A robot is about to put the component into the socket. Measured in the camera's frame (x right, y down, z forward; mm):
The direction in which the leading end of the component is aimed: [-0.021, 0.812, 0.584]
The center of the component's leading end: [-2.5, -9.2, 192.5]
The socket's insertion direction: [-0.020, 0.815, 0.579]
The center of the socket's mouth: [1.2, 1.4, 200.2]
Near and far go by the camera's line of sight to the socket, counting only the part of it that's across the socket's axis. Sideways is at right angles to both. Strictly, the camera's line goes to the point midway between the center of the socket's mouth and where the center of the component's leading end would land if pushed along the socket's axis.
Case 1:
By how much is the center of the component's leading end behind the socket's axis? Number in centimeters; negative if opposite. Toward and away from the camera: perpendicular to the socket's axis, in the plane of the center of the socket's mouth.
0.0
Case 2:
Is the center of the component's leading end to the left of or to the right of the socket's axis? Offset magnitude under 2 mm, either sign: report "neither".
Left
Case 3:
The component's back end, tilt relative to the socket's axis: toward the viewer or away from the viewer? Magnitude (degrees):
0 degrees
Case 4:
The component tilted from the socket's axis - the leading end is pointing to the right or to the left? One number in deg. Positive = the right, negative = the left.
0
